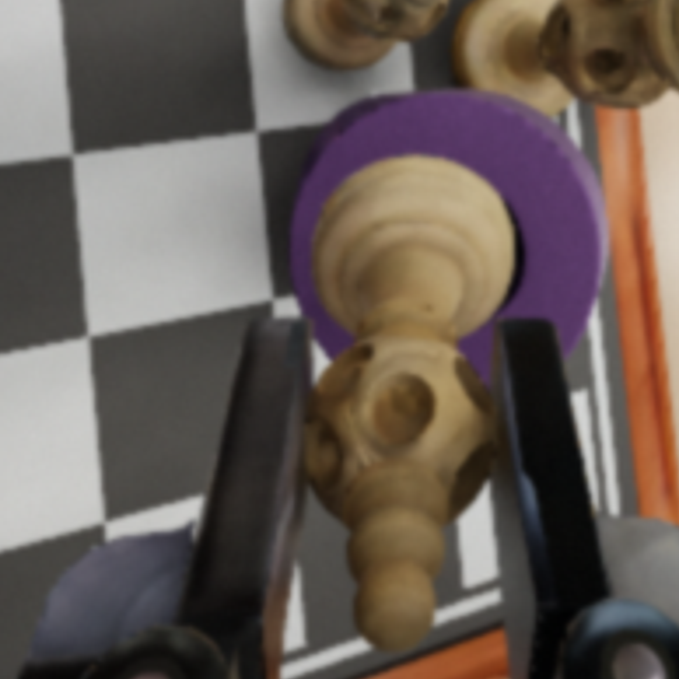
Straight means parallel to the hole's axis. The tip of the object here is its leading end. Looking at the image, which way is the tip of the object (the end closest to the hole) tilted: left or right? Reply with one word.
left
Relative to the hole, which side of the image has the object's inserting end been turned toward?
Left
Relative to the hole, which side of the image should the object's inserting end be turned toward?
Right
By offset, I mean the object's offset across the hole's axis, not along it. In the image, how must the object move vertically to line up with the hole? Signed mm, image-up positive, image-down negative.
-10.2 mm
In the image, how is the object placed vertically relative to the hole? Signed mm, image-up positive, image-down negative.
+10.2 mm
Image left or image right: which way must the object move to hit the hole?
Image left
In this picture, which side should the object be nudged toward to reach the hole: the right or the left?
It should be nudged toward the left.
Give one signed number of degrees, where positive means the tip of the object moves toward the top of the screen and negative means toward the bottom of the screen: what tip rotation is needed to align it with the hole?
-19.7
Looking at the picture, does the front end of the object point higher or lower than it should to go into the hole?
higher
